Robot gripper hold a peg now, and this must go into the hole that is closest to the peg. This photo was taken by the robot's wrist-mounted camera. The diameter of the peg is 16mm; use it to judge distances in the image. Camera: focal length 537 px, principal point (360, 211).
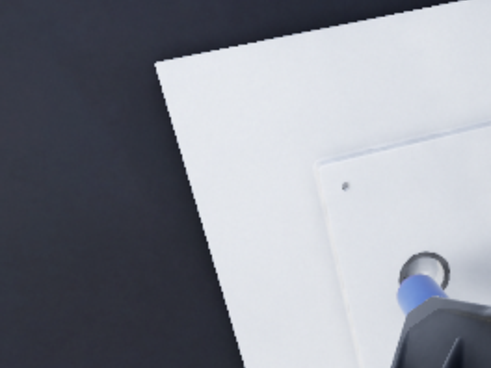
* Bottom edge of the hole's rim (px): (423, 296)
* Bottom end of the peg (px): (417, 294)
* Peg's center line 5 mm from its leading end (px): (421, 300)
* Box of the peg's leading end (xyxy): [396, 273, 439, 315]
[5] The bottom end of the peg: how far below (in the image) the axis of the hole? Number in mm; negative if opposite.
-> -4
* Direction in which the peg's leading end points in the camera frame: [-0.17, -0.23, 0.96]
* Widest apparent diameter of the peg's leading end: 45 px
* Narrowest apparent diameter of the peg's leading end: 40 px
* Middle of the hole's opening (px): (424, 277)
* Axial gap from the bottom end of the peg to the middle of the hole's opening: 27 mm
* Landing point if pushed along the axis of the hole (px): (399, 269)
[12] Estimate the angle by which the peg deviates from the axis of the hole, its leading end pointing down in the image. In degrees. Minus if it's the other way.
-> 0.5
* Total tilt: 0.8°
